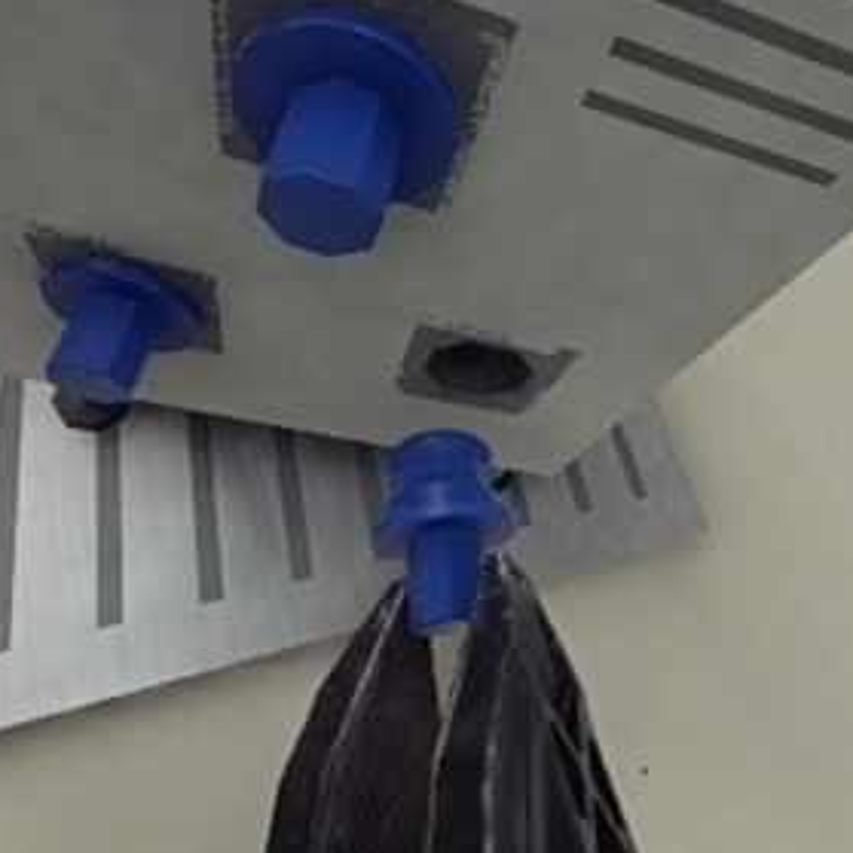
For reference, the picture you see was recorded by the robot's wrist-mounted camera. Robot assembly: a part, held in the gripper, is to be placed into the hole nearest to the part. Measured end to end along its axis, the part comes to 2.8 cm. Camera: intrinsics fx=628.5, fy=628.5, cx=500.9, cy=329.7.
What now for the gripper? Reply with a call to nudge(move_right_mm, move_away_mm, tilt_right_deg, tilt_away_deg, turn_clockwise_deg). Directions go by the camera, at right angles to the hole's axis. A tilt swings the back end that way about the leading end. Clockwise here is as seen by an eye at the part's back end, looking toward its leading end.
nudge(5.4, -2.0, -11, 2, 0)
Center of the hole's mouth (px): [477, 374]
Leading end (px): [437, 448]
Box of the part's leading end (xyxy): [386, 425, 487, 468]
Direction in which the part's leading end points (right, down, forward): [-0.13, -0.82, 0.55]
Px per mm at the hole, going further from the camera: 2.7
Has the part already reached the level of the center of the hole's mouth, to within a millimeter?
No
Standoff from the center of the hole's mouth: 13.8 mm
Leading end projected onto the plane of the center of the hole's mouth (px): [447, 376]
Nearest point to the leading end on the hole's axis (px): [469, 446]
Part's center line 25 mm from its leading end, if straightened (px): [416, 607]
